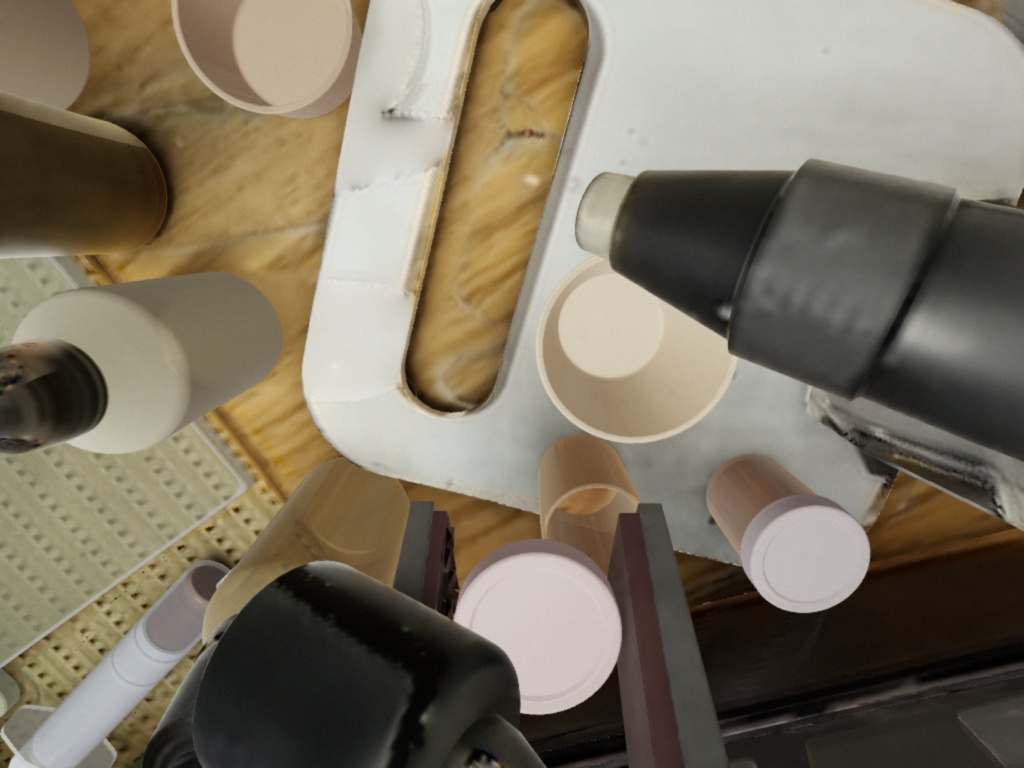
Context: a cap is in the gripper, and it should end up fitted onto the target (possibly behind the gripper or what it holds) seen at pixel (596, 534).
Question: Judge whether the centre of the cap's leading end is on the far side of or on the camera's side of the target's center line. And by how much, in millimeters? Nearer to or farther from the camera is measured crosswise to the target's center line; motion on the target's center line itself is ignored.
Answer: Camera's side, 5 mm

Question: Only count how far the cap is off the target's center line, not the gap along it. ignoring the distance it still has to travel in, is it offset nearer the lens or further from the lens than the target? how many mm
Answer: nearer the lens, 5 mm

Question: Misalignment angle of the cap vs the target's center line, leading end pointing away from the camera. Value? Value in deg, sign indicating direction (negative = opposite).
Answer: 10

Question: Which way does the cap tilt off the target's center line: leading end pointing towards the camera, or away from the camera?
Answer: Away
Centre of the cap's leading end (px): [536, 616]
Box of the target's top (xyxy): [541, 483, 650, 581]
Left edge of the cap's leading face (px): [457, 629]
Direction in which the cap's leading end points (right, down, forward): [0.02, -0.08, 1.00]
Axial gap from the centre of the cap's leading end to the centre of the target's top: 30 mm
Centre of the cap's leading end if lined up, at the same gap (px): [624, 632]
